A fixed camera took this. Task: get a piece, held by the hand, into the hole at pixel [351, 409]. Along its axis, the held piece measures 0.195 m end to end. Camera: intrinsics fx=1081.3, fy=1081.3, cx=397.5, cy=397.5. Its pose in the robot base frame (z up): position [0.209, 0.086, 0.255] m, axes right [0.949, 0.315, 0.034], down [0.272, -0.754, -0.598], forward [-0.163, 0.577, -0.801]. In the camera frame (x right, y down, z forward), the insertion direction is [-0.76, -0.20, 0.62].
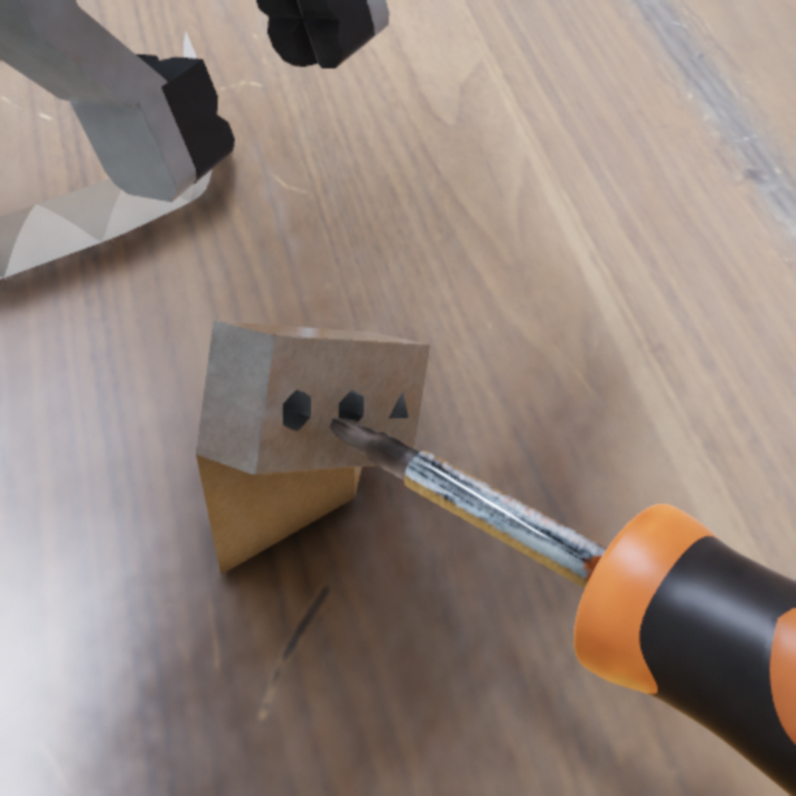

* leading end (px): (333, 422)
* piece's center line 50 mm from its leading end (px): (518, 523)
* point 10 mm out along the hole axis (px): (384, 419)
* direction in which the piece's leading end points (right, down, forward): [-0.73, -0.37, 0.57]
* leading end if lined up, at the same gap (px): (365, 413)
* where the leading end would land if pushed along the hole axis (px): (319, 418)

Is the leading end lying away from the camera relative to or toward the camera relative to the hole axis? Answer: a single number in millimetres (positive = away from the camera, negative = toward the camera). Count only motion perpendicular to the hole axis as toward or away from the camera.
-9.5

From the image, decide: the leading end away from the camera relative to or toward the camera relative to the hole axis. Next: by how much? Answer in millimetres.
toward, 9.5 mm

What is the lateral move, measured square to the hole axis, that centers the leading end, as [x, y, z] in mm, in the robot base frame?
[4.6, 7.7, -4.7]

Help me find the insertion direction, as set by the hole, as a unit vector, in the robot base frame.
[-0.87, 0.27, -0.41]

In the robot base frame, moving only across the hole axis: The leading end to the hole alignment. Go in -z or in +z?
-z

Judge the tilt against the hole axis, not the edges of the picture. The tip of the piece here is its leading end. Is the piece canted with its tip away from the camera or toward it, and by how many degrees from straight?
Tip toward the camera, 3.8°

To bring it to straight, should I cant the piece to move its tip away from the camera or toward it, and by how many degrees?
Tip away from the camera, 3.8°

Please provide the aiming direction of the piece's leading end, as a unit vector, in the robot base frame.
[-0.89, 0.38, -0.25]
